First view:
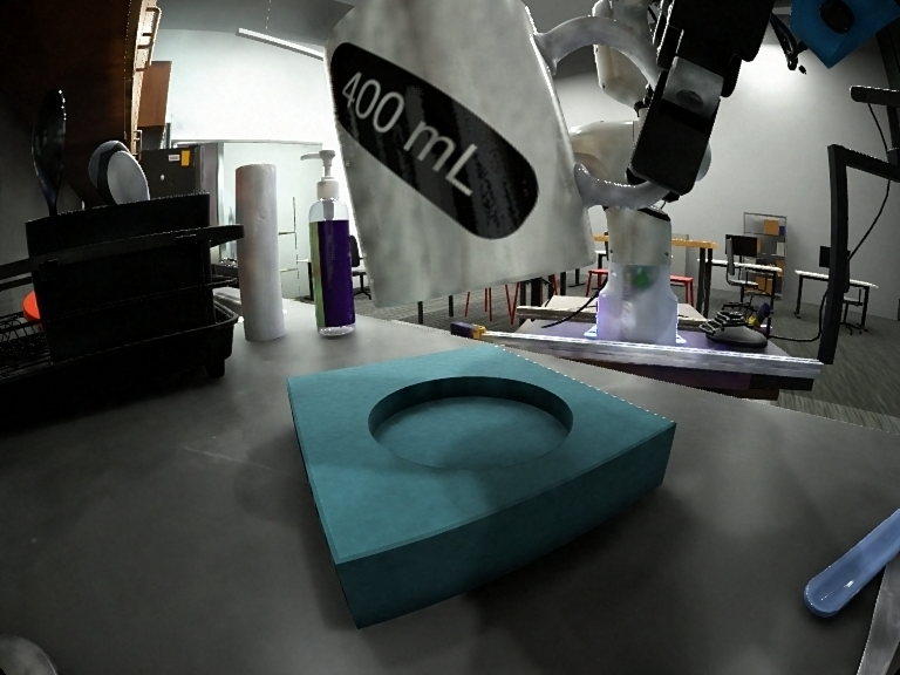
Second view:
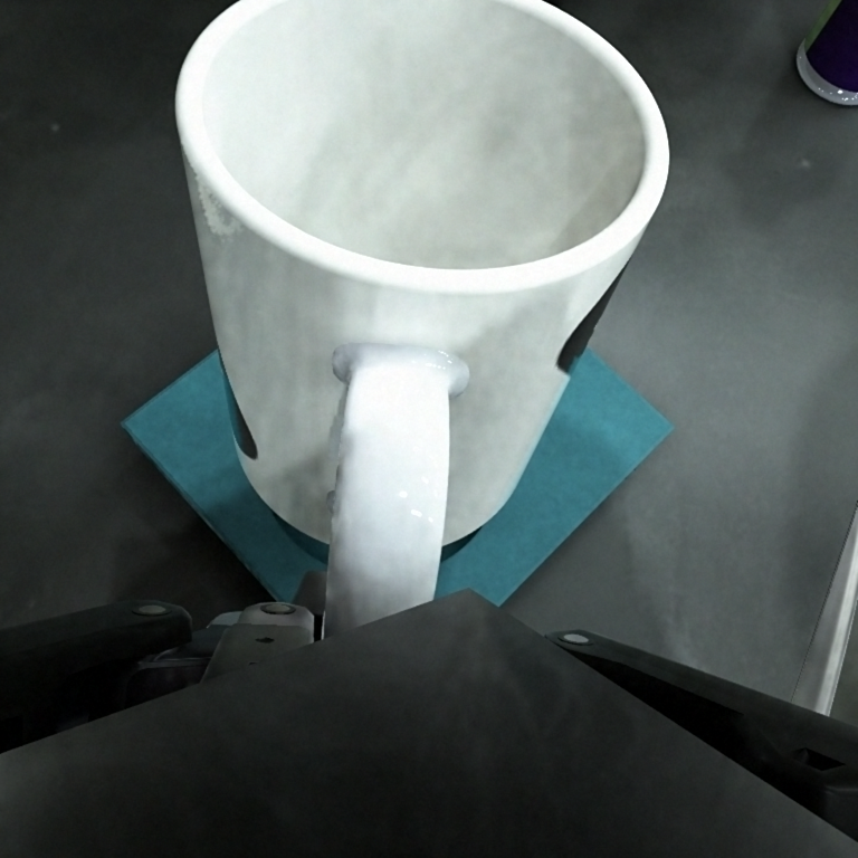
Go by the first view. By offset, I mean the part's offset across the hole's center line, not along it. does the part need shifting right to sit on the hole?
no

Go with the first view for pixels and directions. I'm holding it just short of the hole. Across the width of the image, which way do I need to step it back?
To the left.

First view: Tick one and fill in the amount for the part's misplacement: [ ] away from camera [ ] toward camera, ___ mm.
Toward camera, 2.7 mm

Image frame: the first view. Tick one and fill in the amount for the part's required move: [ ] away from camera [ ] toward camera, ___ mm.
Away from camera, 2.7 mm

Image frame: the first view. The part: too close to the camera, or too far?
Too close

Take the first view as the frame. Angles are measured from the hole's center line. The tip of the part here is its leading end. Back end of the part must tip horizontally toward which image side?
Right

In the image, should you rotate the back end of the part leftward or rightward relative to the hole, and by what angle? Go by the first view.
Rightward, 11°

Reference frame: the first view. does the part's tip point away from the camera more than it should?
no

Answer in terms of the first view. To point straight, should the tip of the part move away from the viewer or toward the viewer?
away
